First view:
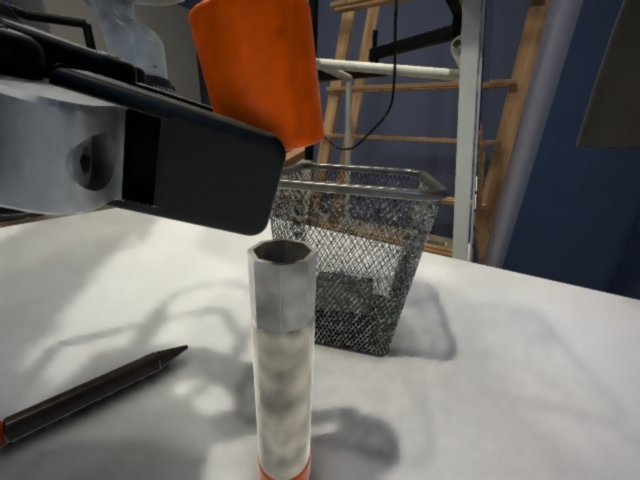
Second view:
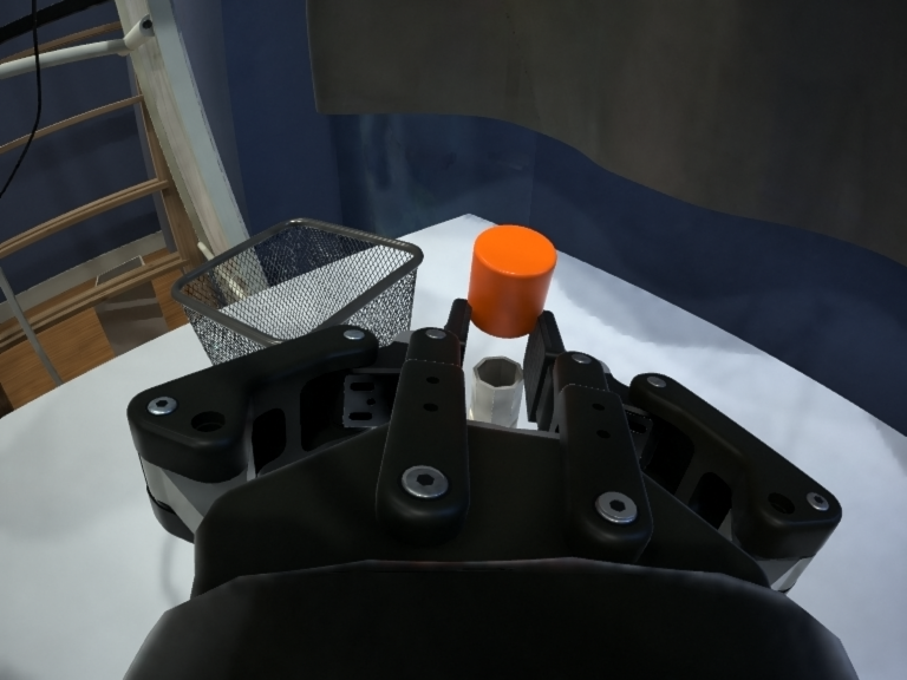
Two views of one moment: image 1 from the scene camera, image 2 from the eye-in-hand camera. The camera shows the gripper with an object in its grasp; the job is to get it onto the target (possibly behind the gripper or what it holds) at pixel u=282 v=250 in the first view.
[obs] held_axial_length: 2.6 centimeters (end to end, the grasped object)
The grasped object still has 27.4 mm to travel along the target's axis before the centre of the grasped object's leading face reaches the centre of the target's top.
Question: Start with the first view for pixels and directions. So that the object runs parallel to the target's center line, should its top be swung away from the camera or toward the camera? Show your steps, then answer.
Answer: If it were straight, the object would be seen about 88° from end-on
It's seen about 83° from end-on
Its top leans 88 - 83 = 5° toward the camera, so its lower end points away from the camera
Final answer: Away

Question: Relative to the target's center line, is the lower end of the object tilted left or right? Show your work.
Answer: Lower end at [275, 146]
20 mm back along its center line: [257, 48]
If it were straight, that would be at [274, 50]
The difference has a component of 17.1 px left
At about 4.73 px/mm, that's 17.1 / 4.73 = 3.6 mm
Its top leans asin(3.6 / 20) = 10° that way, so its lower end points right
Final answer: Right

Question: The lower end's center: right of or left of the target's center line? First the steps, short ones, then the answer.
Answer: Lower end at [275, 146], target at [282, 250]
Gap along the axis ≈ 27.4 mm
Pushed straight on, it lands at [276, 249]
Its miss has a component of 6.0 px left
Scale that way ≈ 3.62 px/mm
Offset = 6.0 / 3.62 = 1.7 mm
Final answer: Left

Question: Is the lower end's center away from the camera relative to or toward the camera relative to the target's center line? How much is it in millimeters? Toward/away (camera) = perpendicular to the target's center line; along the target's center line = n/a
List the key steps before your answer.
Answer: The first view: lower end at [275, 146], target at [282, 250]
The second view: lower end at [503, 312], target at [499, 372]
Let g be the gap along the axis, d the offset away from the first view's camera, and s the offset to the right in the first view
s ≈ -1.6 mm
In the first view it looks 25.4 mm out along the axis: 0.92 g + 0.39 d = 25.4
In the second view it looks -0.5 mm across the axis (right is positive): -1.0 d + 0.02 s = -0.5
Solving: g = 27.4 mm, d = 0.5 mm
Final answer: Away, 0.5 mm
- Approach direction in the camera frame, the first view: [-0.04, 0.94, 0.35]
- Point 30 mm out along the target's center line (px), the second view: [506, 302]
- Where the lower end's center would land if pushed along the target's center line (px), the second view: [497, 374]

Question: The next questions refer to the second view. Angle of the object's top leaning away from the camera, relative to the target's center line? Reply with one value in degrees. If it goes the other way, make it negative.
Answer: -11

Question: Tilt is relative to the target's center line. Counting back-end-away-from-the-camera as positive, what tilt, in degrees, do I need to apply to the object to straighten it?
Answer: 11 degrees
